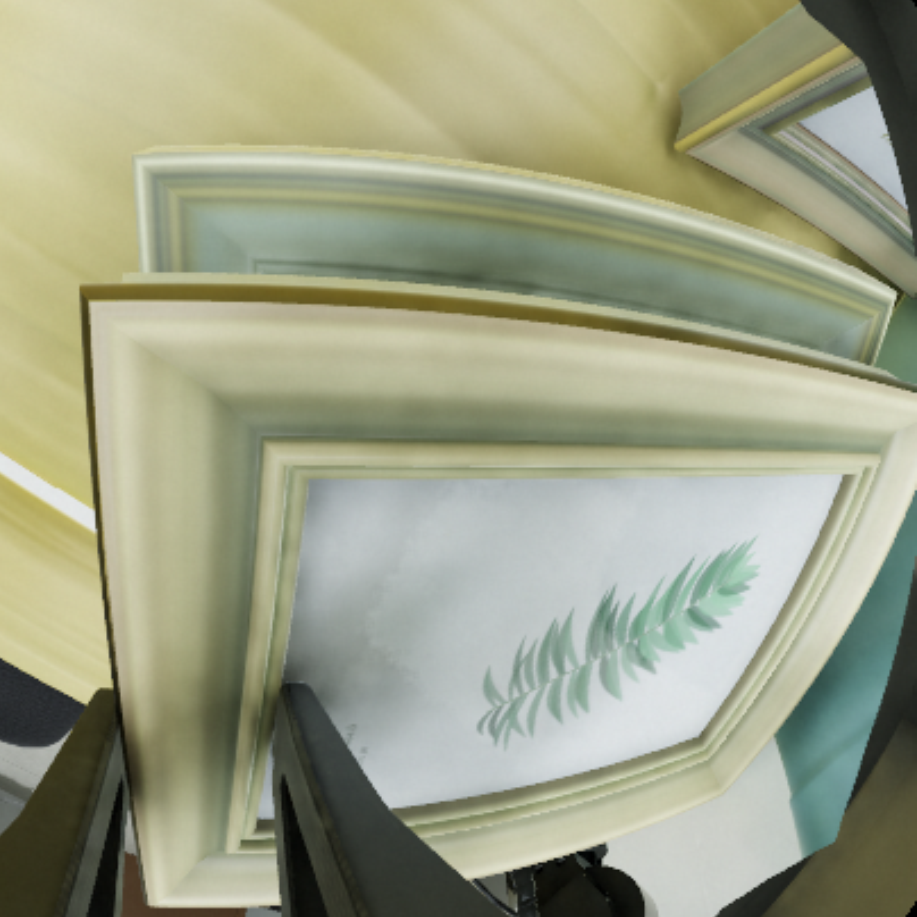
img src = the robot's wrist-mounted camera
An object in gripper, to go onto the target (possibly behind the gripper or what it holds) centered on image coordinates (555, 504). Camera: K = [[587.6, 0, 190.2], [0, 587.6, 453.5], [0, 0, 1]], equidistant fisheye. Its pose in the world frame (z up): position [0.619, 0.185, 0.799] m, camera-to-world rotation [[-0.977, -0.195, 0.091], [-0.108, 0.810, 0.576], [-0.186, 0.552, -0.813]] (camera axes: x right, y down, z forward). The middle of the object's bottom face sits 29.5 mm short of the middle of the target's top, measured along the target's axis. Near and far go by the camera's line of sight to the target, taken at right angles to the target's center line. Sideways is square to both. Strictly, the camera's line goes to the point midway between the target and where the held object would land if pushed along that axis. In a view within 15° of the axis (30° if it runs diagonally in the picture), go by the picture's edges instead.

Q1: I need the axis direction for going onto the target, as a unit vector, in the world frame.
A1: [0.00, 0.00, -1.00]

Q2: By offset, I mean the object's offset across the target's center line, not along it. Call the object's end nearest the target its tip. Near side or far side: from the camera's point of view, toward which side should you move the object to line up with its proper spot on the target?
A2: Near side

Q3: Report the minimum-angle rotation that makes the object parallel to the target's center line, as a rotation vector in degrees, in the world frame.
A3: [-9, 9, 0]

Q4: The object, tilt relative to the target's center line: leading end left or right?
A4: Left

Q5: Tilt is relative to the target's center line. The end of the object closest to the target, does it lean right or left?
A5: It leans left.

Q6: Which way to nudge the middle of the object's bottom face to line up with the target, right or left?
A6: Right

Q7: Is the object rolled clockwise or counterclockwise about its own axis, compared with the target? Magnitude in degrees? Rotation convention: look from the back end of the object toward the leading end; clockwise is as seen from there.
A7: 2° clockwise

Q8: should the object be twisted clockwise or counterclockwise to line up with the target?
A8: counterclockwise

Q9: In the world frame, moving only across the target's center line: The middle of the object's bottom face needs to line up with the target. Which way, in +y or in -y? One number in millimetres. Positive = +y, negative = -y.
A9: -14
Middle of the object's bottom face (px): [580, 639]
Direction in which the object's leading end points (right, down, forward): [0.01, -0.44, 0.90]
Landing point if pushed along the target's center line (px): [549, 549]
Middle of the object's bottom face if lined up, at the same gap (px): [593, 594]
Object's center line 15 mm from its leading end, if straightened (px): [597, 695]
